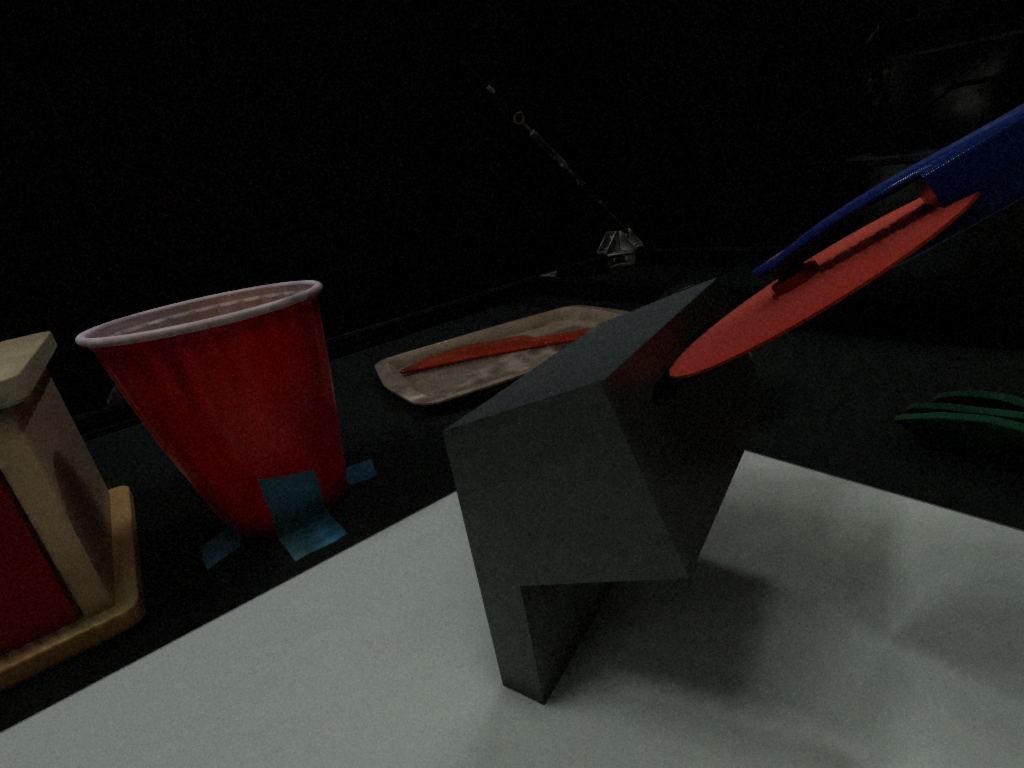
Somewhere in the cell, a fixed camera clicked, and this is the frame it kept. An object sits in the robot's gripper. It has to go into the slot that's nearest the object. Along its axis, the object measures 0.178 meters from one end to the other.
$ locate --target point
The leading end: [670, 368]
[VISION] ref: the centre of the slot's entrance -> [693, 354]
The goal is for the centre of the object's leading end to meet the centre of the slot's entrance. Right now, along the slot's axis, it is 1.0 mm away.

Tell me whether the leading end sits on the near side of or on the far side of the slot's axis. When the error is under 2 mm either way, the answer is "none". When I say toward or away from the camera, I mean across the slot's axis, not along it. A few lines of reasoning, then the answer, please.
Leading end at [670, 368], slot at [693, 354]
Gap along the axis ≈ 1.0 mm
Pushed straight in, it lands at [666, 369]
Its miss has a component of 30.2 px to the near side
Scale that way ≈ 1.61 px/mm
Offset = 30.2 / 1.61 = 18.8 mm
So: Near side

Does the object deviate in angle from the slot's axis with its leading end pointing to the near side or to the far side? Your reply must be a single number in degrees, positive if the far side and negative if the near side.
-8

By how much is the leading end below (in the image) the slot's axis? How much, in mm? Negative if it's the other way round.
1.7

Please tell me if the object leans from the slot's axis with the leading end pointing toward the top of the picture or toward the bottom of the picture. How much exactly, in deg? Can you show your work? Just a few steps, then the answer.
Leading end at [670, 368]
50 mm back along its center line: [907, 223]
If it were straight, that would be at [945, 284]
The difference has a component of 71.8 px toward the top of the picture
At about 5.76 px/mm, that's 71.8 / 5.76 = 12.5 mm
Its back end leans asin(12.5 / 50) = 14° that way, so its leading end points toward the bottom of the picture
So: 14 degrees down

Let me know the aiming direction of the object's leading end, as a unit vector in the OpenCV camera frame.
[-0.72, 0.51, 0.47]

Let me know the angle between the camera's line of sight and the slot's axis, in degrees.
70

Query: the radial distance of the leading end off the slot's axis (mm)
18.8
